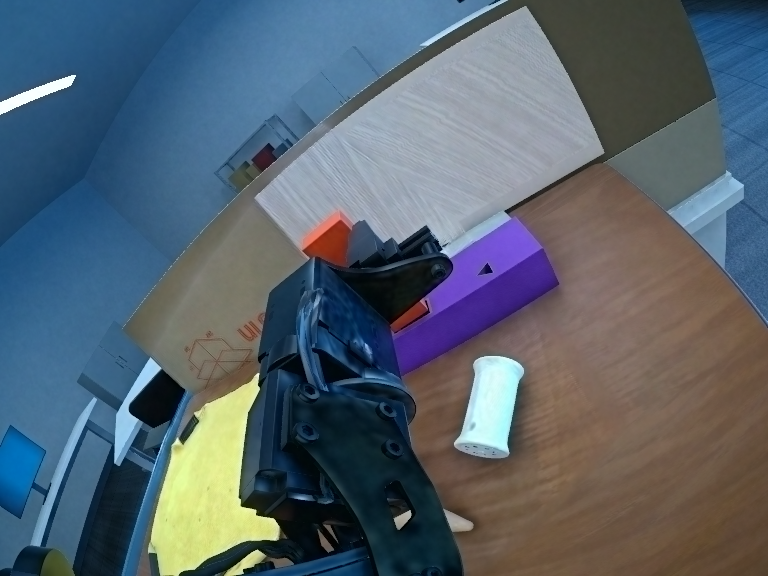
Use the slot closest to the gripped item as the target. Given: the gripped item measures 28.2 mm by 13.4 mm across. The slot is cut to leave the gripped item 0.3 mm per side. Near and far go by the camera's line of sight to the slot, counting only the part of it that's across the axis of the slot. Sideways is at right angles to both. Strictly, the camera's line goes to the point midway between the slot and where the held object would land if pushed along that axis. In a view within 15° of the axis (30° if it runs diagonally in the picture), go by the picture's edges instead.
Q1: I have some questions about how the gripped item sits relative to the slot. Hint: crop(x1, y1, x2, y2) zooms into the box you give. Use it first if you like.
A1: crop(290, 210, 450, 370)
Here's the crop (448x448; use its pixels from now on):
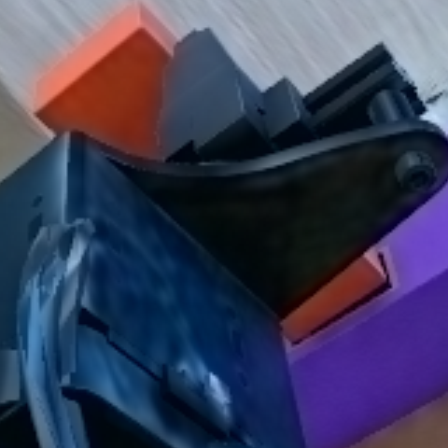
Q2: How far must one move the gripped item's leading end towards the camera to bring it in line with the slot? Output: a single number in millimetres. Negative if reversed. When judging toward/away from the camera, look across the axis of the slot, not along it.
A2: -0.1
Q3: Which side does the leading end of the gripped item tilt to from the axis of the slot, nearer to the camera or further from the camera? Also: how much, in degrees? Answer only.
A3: 3.6 degrees further
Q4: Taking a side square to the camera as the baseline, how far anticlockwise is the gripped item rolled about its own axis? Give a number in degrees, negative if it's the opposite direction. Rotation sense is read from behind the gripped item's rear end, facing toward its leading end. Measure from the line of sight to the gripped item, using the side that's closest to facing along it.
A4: -18.7
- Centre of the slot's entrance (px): [337, 299]
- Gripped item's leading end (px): [333, 295]
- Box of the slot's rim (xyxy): [287, 250, 392, 347]
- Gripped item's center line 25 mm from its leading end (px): [272, 236]
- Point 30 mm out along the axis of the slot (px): [263, 222]
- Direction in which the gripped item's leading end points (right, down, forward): [0.59, 0.58, 0.56]
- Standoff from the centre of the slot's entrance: 1.8 mm
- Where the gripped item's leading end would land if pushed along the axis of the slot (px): [337, 299]
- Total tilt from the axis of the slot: 3.9 degrees
